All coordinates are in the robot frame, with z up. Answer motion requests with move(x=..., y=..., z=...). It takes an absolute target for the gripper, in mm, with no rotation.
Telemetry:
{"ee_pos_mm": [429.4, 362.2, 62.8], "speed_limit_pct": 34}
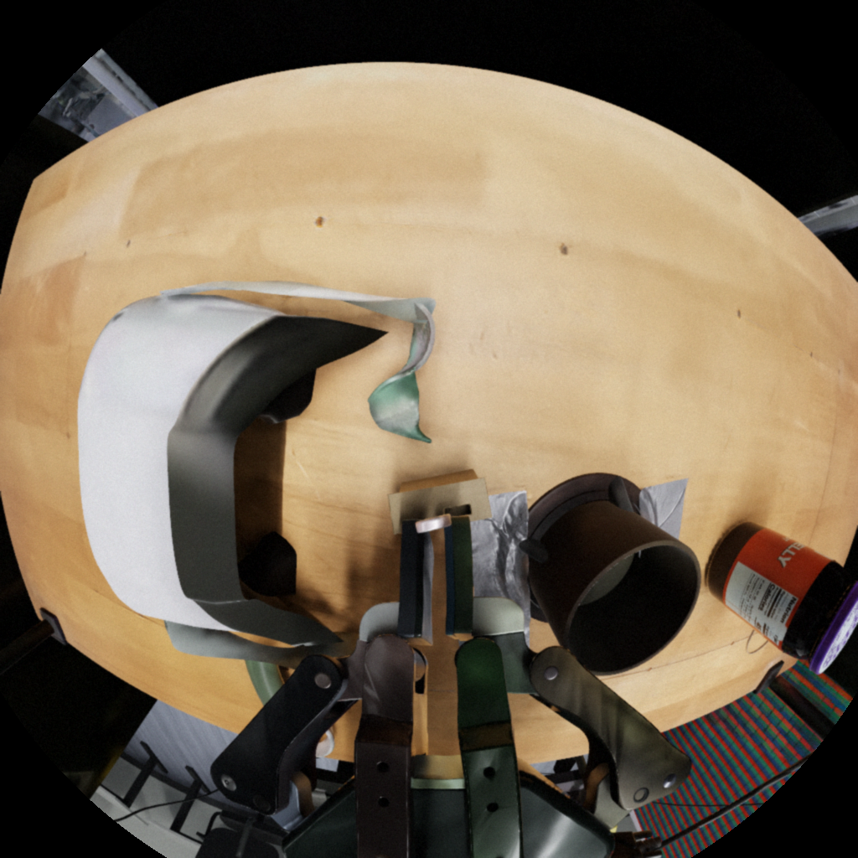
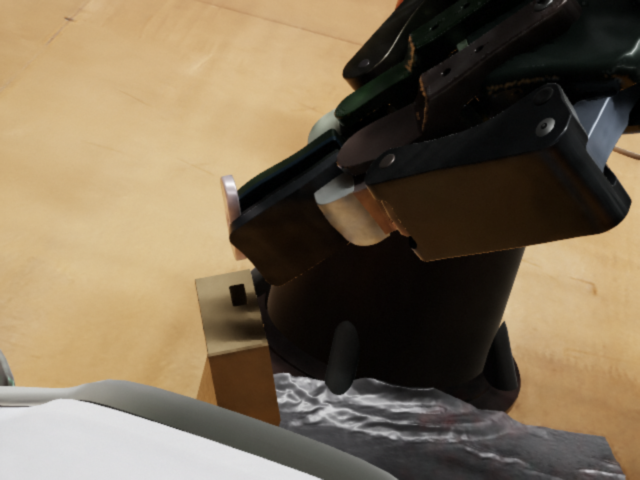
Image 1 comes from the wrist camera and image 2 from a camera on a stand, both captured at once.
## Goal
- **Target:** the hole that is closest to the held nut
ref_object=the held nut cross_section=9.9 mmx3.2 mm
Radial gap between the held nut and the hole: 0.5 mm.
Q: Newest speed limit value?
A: 34%
